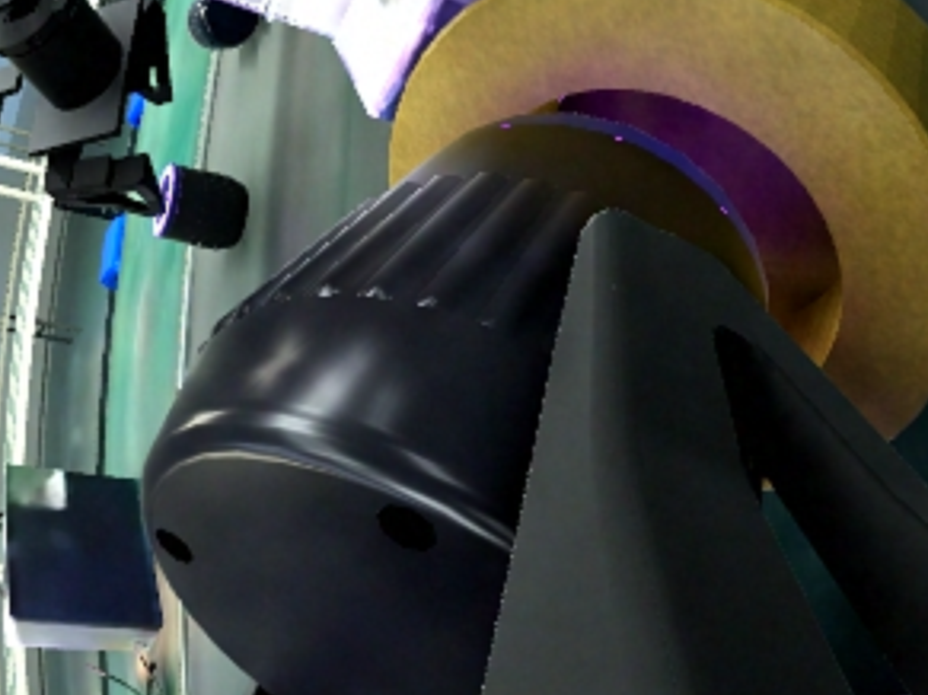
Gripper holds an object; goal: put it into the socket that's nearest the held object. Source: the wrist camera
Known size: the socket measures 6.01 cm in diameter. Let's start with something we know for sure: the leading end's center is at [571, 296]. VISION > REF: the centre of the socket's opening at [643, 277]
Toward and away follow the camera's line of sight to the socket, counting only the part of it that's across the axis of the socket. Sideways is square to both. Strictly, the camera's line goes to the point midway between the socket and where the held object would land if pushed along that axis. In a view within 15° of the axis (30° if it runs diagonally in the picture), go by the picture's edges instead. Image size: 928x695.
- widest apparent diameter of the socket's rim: 395 px
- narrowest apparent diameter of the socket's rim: 305 px
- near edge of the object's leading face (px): [671, 141]
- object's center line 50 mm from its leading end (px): [436, 546]
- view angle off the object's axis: 34°
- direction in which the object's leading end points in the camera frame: [0.31, -0.35, 0.89]
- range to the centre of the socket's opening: 11.6 cm
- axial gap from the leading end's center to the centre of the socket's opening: 7.7 mm
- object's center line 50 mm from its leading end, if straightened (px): [362, 551]
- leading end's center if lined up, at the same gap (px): [623, 307]
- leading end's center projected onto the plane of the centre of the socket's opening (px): [593, 268]
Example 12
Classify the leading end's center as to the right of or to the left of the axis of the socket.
left
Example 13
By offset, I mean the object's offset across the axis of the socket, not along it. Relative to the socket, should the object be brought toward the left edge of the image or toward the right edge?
It should be brought toward the right edge.
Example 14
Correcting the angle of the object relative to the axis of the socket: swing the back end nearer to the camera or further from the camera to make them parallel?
further
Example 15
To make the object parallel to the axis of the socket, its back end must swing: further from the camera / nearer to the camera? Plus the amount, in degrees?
further, 12°
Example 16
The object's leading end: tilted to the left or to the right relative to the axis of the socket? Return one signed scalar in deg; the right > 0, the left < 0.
-6
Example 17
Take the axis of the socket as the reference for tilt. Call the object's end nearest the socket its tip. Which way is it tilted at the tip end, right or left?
left
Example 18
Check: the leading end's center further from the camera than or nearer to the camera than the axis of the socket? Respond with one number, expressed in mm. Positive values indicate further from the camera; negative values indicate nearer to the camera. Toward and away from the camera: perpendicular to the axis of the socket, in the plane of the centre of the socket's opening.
+4.5
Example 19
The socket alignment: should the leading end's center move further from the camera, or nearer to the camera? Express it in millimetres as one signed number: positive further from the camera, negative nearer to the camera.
-4.5
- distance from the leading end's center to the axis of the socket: 8.3 mm
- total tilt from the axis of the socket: 13°
